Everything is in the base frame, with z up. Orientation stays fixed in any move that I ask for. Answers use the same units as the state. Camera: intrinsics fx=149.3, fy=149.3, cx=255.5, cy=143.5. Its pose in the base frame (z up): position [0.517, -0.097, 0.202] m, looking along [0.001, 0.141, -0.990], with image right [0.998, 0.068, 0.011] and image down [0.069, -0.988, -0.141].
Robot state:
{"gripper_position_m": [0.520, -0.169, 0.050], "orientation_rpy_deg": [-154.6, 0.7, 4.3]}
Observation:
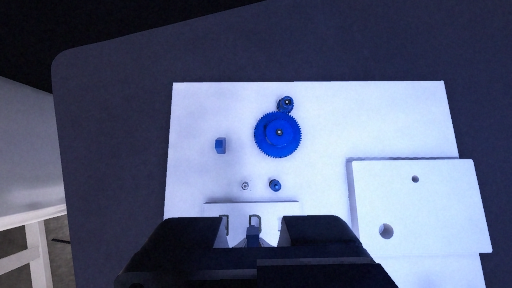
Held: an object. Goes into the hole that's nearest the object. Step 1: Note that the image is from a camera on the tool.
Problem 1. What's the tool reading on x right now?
0.520 m

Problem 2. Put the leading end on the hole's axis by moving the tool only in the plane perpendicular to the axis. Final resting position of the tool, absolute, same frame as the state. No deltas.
[0.522, -0.167, 0.050]

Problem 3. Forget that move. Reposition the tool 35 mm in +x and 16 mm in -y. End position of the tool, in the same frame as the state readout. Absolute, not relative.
[0.555, -0.185, 0.050]
